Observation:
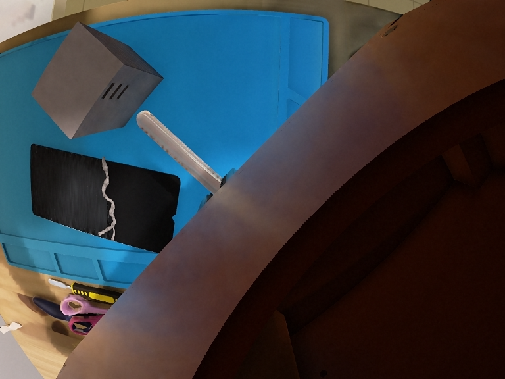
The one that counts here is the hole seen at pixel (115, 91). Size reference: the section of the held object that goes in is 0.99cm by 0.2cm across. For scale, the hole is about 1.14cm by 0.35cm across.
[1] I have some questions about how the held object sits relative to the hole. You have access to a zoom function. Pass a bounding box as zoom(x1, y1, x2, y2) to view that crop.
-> zoom(50, 40, 180, 170)
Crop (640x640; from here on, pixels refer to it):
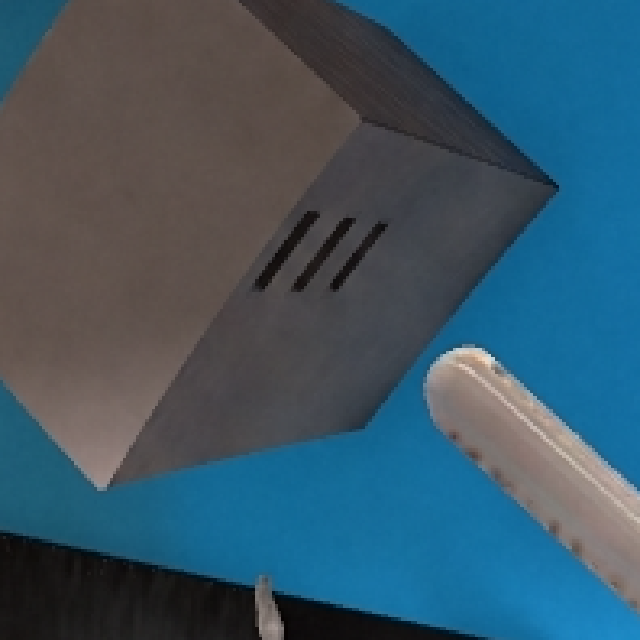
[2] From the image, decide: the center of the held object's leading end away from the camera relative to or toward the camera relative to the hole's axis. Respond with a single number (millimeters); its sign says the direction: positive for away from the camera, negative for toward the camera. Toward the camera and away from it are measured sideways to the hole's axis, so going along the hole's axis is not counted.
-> -8
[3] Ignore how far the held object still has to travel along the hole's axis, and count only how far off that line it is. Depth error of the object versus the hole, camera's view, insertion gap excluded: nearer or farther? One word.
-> nearer
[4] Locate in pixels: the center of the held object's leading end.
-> (436, 361)
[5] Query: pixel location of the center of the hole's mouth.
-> (322, 255)
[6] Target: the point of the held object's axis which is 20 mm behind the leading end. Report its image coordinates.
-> (562, 479)
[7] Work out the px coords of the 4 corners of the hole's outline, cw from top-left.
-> (344, 216), (357, 218), (301, 292), (287, 292)
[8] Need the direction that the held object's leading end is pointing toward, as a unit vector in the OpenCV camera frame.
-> [-0.71, -0.66, -0.24]
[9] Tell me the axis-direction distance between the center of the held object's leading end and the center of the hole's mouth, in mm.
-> 23 mm
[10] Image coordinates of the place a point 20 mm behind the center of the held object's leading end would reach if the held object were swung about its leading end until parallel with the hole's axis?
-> (561, 481)
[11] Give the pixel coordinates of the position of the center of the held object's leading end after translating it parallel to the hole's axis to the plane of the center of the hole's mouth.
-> (307, 236)
